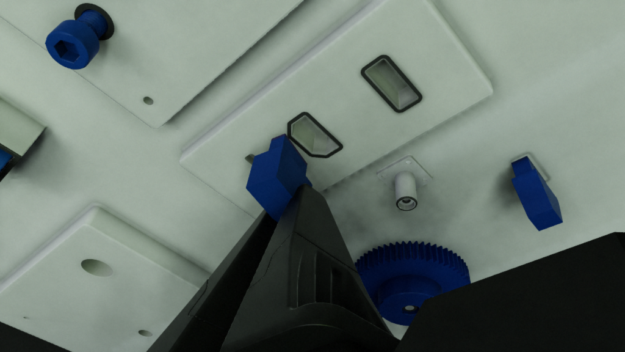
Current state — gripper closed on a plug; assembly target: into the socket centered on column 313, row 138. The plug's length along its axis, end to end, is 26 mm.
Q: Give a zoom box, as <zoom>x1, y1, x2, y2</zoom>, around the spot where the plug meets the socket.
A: <zoom>200, 70, 370, 240</zoom>
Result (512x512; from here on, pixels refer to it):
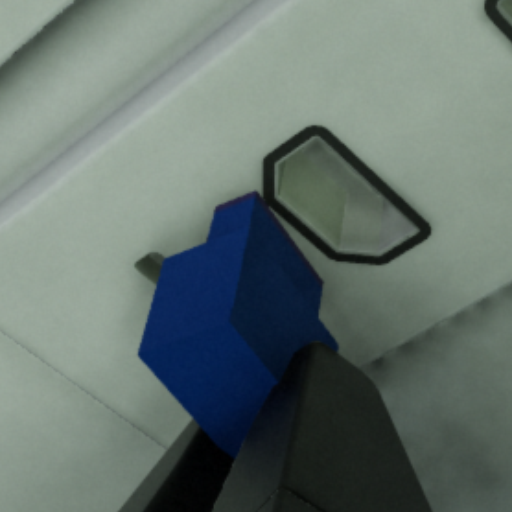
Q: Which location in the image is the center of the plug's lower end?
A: [263, 247]
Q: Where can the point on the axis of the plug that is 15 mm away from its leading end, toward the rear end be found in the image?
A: [247, 330]
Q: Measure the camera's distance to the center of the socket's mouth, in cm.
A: 17.4 cm
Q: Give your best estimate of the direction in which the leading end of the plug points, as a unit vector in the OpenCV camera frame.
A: [0.09, -0.69, 0.72]
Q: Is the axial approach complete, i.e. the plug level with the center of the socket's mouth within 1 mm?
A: no
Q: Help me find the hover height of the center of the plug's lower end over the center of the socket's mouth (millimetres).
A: 5.5
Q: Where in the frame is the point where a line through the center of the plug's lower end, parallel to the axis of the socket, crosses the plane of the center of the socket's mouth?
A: [269, 219]
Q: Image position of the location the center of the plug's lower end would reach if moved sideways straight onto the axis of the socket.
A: [336, 233]
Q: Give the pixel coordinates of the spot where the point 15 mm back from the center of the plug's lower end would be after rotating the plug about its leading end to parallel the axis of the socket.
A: [247, 331]
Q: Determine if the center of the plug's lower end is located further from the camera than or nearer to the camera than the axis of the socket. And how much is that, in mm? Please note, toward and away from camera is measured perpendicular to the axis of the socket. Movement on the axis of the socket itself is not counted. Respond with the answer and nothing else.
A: 4.4 mm further
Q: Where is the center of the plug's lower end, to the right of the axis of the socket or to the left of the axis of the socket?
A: left
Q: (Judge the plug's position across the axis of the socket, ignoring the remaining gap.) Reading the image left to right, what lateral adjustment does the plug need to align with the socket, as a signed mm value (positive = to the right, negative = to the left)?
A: +8.6 mm
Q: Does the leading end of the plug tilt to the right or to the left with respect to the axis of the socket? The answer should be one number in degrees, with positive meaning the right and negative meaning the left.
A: 0
